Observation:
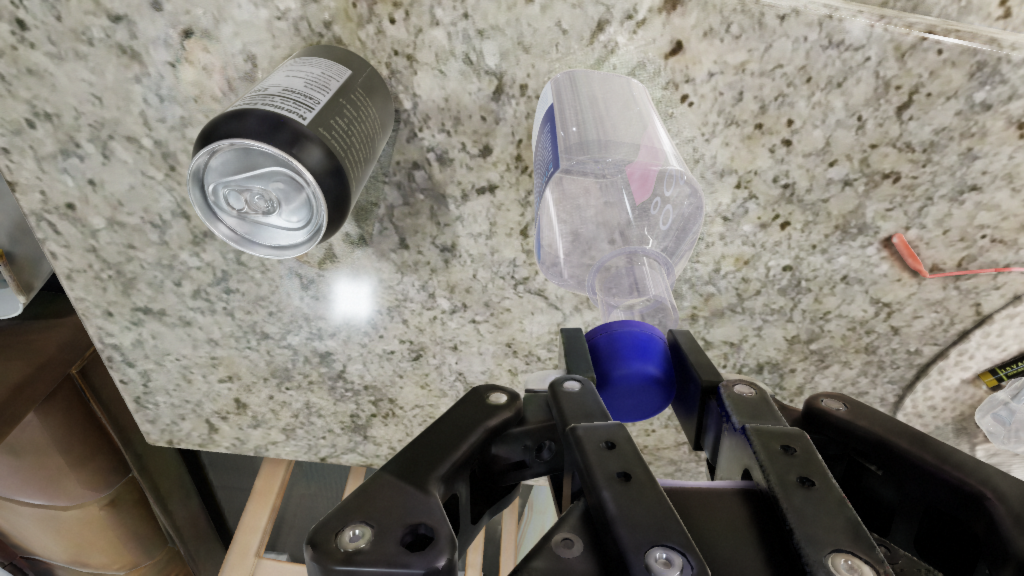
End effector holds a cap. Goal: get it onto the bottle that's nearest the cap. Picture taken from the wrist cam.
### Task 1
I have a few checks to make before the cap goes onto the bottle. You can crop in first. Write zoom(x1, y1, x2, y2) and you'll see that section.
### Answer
zoom(520, 250, 750, 480)
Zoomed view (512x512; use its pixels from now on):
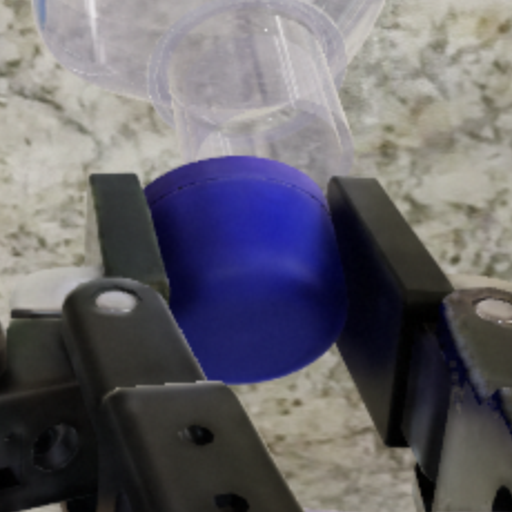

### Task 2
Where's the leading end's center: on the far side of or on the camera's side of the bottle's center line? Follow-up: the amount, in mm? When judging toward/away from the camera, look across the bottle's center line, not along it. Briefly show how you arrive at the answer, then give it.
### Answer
Leading end at (224, 223), bottle at (267, 161)
Gap along the axis ≈ 5.2 mm
Pushed straight on, it lands at (219, 199)
Its miss has a component of 27.4 px away from the camera
Scale that way ≈ 4.67 px/mm
Offset = 27.4 / 4.67 = 5.9 mm
=> Far side, 5.9 mm

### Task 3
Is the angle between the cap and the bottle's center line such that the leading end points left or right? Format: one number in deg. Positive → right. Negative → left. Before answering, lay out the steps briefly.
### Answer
Leading end at (224, 223)
20 mm back along its center line: (244, 336)
If it were straight, that would be at (245, 330)
The difference has a component of 2.8 px left
At about 7.4 px/mm, that's 2.8 / 7.4 = 0.4 mm
Its tail end leans asin(0.4 / 20) = 1° that way, so its leading end points right
=> 1

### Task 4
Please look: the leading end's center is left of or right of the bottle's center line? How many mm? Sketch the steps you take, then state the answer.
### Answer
Leading end at (224, 223), bottle at (267, 161)
Gap along the axis ≈ 5.2 mm
Pushed straight on, it lands at (219, 199)
Its miss has a component of 55.4 px left
Scale that way ≈ 6.72 px/mm
Offset = 55.4 / 6.72 = 8.2 mm
=> Left, 8.2 mm

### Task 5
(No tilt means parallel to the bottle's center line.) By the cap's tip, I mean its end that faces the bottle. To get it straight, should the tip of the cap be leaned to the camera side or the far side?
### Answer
Lean it 4° to the far side.

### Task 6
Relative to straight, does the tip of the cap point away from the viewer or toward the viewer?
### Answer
toward

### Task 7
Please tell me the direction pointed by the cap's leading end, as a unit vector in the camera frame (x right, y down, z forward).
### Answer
[0.02, -0.69, 0.73]
